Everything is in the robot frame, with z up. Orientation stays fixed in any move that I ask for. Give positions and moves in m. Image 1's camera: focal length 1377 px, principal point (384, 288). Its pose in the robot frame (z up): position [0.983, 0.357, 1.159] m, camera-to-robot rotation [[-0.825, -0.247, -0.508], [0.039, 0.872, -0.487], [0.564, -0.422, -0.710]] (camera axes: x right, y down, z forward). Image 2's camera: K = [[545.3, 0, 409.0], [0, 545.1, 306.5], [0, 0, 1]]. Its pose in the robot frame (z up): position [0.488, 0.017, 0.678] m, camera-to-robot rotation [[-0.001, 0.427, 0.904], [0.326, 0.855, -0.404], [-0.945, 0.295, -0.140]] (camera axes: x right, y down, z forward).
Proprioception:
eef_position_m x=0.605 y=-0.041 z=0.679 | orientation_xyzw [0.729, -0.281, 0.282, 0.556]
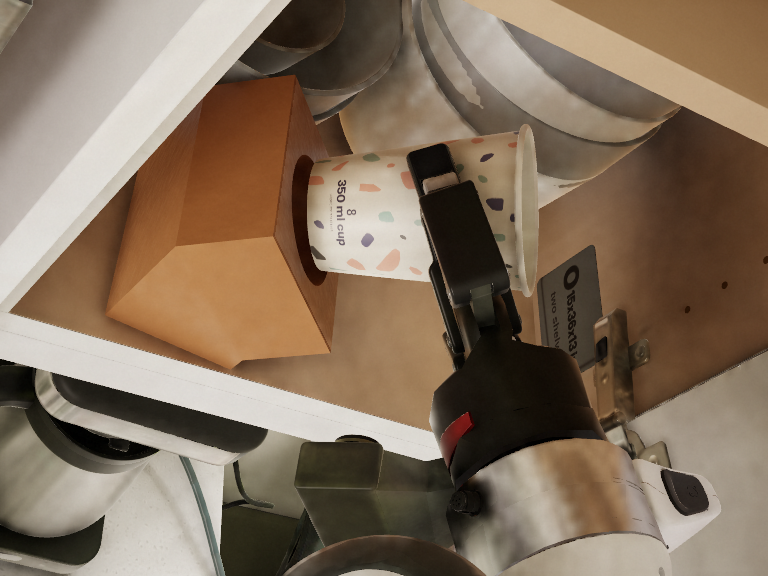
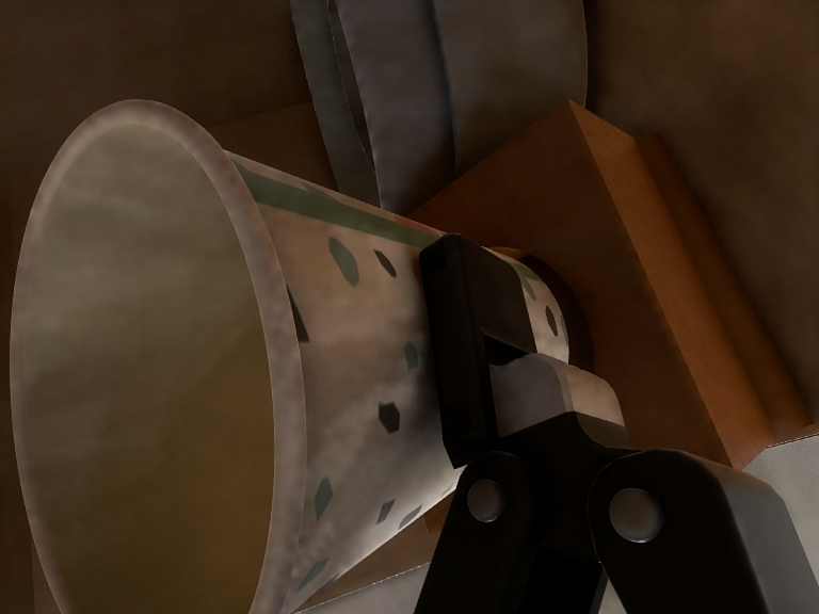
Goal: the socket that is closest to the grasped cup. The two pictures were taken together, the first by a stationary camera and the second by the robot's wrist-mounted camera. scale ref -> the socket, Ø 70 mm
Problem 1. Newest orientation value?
[0.729, -0.281, 0.282, 0.556]
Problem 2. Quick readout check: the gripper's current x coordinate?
0.605
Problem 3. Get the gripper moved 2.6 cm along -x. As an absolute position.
x=0.579 y=-0.041 z=0.679
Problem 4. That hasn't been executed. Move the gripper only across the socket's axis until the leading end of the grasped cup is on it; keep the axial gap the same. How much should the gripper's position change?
x=0.001 y=0.003 z=0.000
